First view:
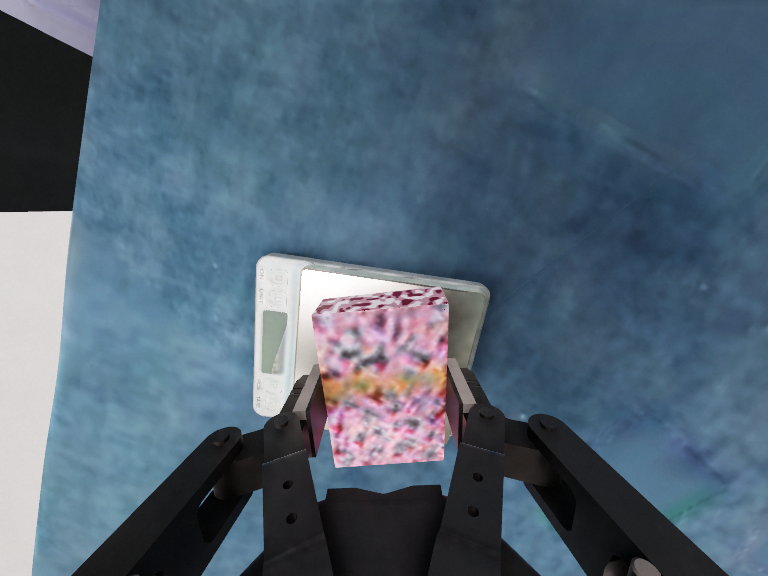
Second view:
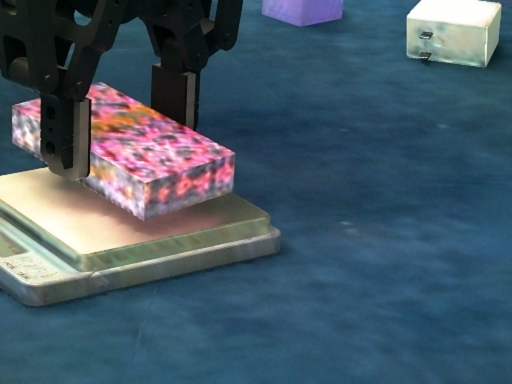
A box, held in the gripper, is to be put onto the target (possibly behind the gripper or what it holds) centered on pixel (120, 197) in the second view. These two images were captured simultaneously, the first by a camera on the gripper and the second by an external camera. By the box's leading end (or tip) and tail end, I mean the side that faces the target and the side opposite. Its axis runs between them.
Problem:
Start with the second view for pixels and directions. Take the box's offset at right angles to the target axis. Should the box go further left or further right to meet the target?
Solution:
right

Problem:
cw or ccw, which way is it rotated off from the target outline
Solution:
ccw

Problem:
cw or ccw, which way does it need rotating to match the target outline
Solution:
cw

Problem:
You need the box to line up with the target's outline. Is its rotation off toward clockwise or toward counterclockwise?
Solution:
It's off toward counterclockwise.

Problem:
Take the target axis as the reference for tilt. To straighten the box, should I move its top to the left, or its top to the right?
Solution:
Top to the left

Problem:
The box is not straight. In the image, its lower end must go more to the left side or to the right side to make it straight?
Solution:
right

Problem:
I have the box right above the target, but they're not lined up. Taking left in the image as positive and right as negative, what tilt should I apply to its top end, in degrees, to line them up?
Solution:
5°

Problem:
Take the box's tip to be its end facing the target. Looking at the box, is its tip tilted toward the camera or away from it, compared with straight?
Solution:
away

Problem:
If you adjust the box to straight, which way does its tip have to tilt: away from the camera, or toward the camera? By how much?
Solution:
Toward the camera, 4 degrees

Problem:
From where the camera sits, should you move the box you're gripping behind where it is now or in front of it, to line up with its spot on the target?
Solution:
In front
